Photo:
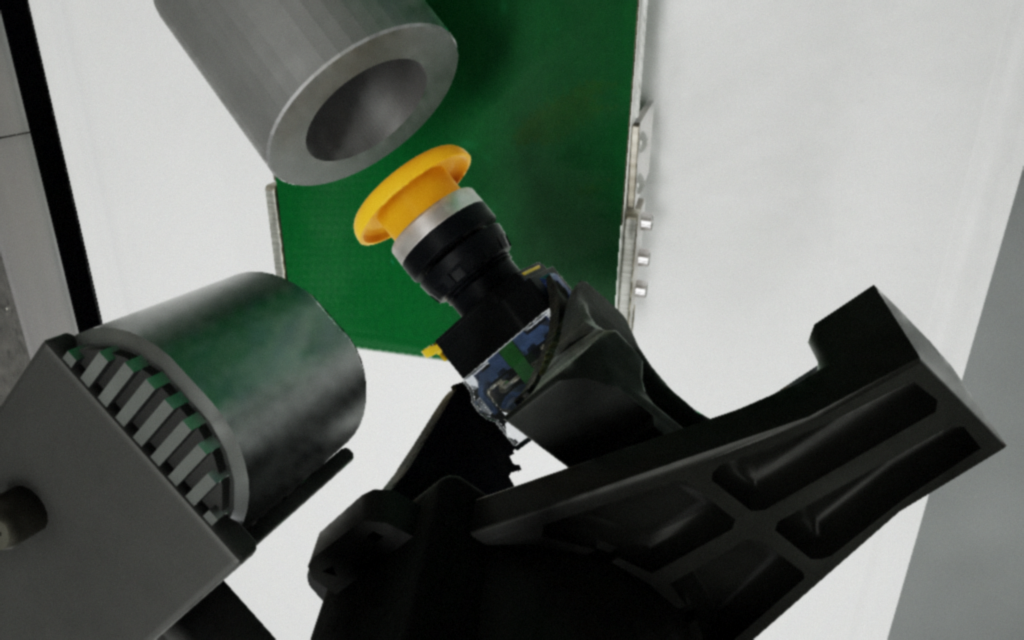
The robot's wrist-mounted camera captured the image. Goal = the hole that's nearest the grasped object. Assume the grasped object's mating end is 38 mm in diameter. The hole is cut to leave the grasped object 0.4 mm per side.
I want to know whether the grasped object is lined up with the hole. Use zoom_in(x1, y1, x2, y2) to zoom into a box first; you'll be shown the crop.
zoom_in(130, 0, 640, 510)
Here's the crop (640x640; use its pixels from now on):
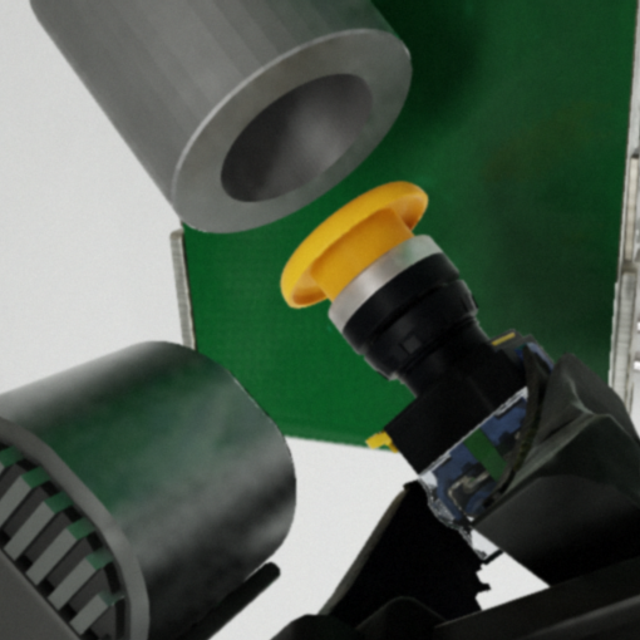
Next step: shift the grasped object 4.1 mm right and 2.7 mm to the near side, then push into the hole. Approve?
No. Swing the grasped object's rear end 4° to the near side, pivoting on its leading end. Then make that move, and guide it straight in.
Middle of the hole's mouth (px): [299, 141]
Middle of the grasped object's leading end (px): [343, 231]
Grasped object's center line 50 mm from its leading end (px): [487, 412]
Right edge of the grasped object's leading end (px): [407, 181]
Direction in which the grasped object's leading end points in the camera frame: [-0.62, -0.78, 0.07]
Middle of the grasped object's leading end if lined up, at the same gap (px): [355, 216]
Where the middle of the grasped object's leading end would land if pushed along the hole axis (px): [287, 157]
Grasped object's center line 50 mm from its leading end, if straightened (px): [480, 415]
